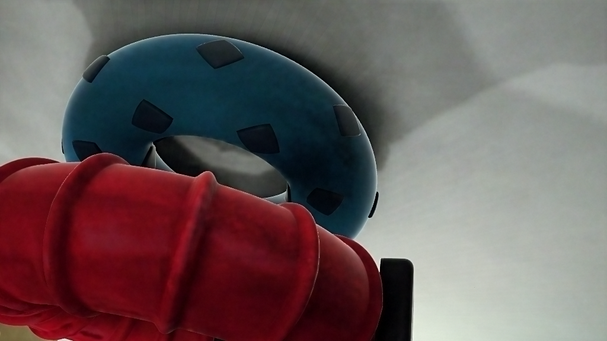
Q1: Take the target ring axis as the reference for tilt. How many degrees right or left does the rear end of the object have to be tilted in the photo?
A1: 3° left.

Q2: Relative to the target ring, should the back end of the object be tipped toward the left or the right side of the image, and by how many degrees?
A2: Toward the left side, 3 degrees

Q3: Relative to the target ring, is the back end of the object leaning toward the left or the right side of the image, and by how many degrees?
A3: Toward the right side, 3 degrees

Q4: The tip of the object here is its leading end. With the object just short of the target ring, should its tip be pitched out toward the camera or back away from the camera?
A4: Back away from the camera

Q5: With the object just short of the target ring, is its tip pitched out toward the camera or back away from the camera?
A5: Out toward the camera

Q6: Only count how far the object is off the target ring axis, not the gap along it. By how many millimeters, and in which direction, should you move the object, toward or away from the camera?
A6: 25.5 mm away from the camera

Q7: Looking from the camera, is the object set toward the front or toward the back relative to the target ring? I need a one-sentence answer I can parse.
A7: It is set toward the front.
